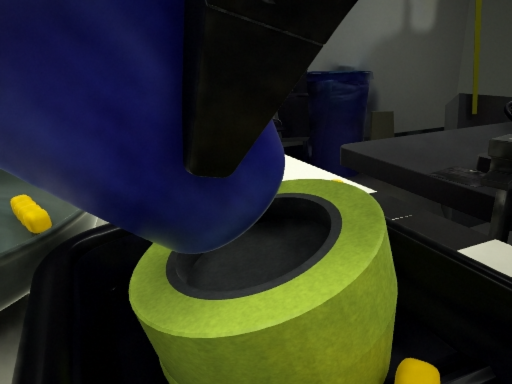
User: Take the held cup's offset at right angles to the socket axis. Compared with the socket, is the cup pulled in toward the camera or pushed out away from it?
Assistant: Pushed out
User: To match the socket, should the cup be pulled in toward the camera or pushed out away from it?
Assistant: Pulled in
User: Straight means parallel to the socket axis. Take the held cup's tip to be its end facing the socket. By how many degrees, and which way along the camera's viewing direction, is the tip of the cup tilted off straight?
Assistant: 12° away from the camera
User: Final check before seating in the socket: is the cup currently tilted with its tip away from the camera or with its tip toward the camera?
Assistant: It is tilted with its tip 12° away from the camera.
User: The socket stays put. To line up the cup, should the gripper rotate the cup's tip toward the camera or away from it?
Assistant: Rotate the tip 12° toward the camera.
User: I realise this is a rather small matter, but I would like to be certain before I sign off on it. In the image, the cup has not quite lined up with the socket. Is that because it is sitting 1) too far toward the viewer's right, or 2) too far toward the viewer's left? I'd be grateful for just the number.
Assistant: 2
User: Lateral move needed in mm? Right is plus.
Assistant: 3.5 mm
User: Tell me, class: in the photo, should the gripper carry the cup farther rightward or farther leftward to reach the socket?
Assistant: It should carry it farther rightward.
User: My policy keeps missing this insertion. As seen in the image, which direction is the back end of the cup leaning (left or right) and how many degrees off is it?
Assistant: Left, 20 degrees
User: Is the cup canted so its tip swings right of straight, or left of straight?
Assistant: Right
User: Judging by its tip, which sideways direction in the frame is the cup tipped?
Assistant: Right
